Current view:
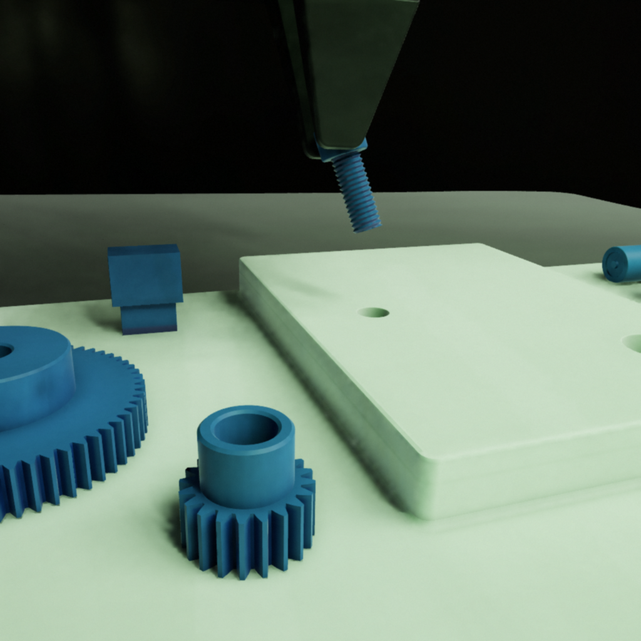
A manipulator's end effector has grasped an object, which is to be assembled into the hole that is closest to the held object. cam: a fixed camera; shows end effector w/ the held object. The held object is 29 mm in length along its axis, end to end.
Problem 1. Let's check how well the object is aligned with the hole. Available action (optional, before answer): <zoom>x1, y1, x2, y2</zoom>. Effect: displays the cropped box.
<zoom>260, 150, 510, 400</zoom>
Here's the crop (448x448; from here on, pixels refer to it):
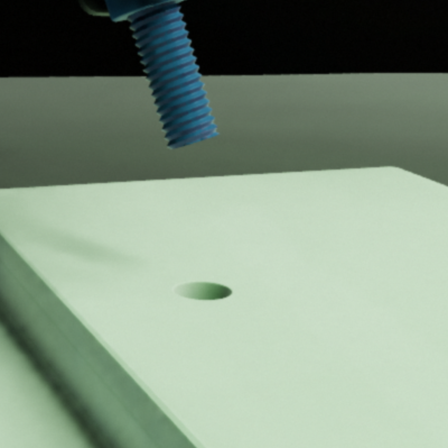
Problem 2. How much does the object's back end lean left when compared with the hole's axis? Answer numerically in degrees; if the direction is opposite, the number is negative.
19
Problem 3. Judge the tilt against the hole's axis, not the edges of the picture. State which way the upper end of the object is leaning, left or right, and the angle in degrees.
Left, 19 degrees
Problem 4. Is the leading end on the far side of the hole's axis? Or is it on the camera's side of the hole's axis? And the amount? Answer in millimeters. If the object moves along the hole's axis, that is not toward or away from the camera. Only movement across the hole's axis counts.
1.4 mm to the camera's side
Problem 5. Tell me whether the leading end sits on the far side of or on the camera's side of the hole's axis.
camera's side
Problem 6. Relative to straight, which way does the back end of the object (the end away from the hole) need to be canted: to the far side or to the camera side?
Camera side
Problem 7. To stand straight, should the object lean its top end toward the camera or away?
toward
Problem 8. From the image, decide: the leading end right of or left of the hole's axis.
left
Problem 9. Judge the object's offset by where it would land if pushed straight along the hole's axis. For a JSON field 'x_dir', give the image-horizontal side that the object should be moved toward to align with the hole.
right
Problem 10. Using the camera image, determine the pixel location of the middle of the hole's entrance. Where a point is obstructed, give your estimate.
(202, 289)
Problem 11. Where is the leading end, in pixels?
(193, 142)
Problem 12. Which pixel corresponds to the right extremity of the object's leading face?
(220, 134)
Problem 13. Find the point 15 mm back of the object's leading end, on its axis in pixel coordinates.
(164, 44)
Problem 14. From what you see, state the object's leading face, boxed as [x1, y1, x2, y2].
[167, 134, 219, 150]
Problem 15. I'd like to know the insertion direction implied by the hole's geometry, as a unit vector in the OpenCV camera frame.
[-0.02, 0.94, 0.33]
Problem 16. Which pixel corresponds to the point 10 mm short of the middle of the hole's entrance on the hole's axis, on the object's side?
(205, 228)
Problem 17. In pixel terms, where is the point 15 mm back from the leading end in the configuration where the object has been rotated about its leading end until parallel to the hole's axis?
(198, 39)
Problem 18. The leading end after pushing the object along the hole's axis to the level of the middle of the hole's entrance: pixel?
(187, 292)
